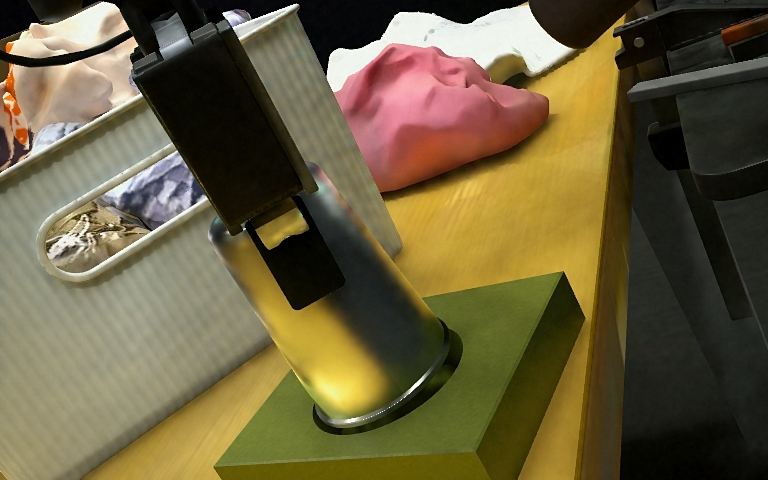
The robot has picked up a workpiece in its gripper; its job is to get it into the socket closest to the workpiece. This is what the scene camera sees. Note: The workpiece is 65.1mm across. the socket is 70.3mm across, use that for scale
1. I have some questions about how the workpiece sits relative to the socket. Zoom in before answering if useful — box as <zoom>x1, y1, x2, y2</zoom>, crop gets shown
<zoom>210, 210, 480, 480</zoom>
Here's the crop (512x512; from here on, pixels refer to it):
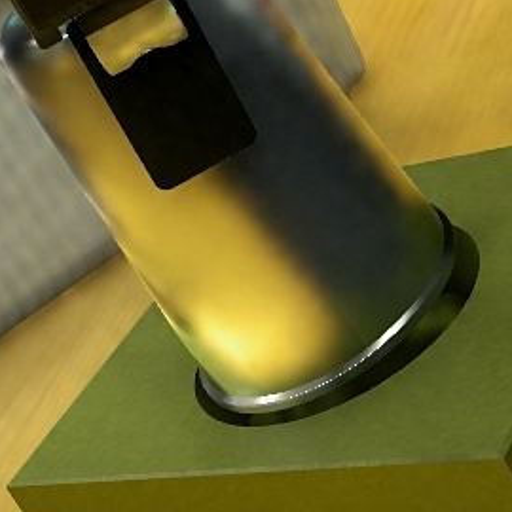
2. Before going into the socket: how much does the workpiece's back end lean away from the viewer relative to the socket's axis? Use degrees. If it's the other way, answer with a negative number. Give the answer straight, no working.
-2
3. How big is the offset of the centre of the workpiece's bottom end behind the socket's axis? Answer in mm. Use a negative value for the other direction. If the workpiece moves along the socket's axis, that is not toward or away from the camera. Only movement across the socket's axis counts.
0
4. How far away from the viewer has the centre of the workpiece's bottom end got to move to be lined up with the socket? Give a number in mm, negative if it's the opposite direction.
0
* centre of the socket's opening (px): (334, 316)
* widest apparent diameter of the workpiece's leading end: 297 px
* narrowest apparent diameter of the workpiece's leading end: 140 px
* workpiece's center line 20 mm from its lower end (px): (280, 236)
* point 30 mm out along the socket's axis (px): (272, 208)
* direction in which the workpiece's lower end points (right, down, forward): [0.51, 0.78, 0.36]
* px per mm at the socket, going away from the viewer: 2.1
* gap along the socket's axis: 4 mm
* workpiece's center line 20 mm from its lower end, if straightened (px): (286, 231)
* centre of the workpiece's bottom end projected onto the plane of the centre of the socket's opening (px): (335, 316)
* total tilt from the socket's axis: 5°
